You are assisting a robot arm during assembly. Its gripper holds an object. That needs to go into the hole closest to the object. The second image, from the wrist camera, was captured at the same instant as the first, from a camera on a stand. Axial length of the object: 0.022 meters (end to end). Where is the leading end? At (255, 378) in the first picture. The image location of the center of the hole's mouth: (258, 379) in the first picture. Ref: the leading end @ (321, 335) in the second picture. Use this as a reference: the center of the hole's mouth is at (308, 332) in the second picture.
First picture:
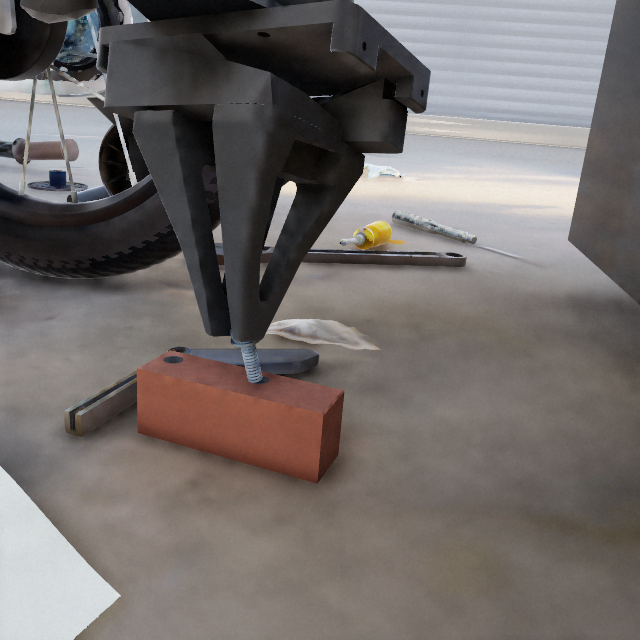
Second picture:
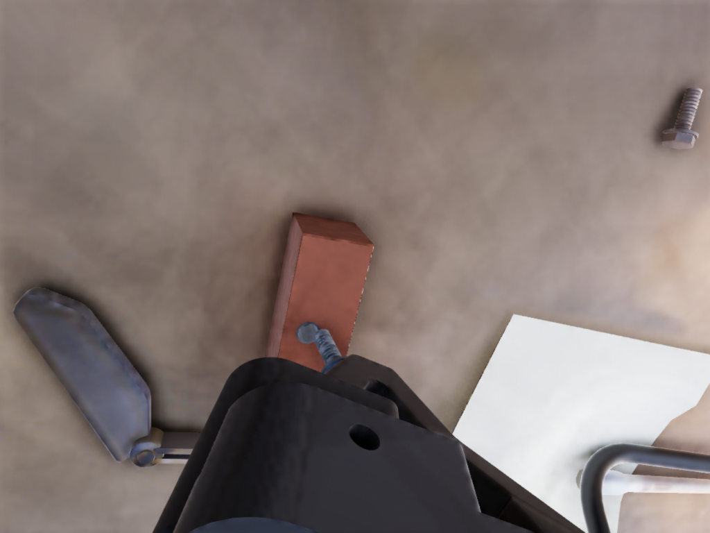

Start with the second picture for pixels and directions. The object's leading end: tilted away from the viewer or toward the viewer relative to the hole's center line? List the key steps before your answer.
If it were straight, the object would be seen about 30° from end-on
It's seen about 43° from end-on
Its rear end leans 43 - 30 = 13° away from the viewer, so its leading end points toward the viewer
Answer: toward
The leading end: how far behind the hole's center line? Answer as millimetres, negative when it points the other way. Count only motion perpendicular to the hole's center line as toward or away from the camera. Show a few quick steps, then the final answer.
The second picture: leading end at (321, 335), hole at (308, 332)
The first picture: leading end at (255, 378), hole at (258, 379)
Let g be the gap along the axis, d the offset away from the second picture's camera, and s the offset to the right in the second picture
s ≈ 3.8 mm
In the second picture it looks 2.2 mm out along the axis: 0.48 g + 0.88 d - 0.02 s = 2.2
In the first picture it looks 0.3 mm out along the axis: 0.91 g - 0.01 d - 0.41 s = 0.3
Solving: g = 2.1 mm, d = 1.5 mm
Answer: 1.5
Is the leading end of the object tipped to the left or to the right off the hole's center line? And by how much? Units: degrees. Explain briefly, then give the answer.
Leading end at (321, 335)
10 mm back along its center line: (331, 355)
If it were straight, that would be at (326, 351)
The difference has a component of 3.0 px to the right
At about 3.26 px/mm, that's 3.0 / 3.26 = 0.9 mm
Its rear end leans asin(0.9 / 10) = 5° that way, so its leading end points to the left
Answer: 5° left
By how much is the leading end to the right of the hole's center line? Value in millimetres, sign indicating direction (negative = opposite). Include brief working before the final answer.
Leading end at (321, 335), hole at (308, 332)
Gap along the axis ≈ 2.1 mm
Pushed straight in, it lands at (320, 333)
Its miss has a component of 11.6 px to the right
Scale that way ≈ 3.06 px/mm
Offset = 11.6 / 3.06 = 3.8 mm
Answer: 3.8
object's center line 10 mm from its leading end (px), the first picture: (250, 356)
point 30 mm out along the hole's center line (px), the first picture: (262, 306)
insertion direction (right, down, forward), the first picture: [-0.08, 0.95, 0.32]
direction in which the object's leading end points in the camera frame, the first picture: [0.14, 0.89, 0.42]
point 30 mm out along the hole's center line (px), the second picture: (323, 384)
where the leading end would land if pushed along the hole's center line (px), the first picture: (255, 383)
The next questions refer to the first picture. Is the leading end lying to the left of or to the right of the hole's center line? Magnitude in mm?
1.4 mm left
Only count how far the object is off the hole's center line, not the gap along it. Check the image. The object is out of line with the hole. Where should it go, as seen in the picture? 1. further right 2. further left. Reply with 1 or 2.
1
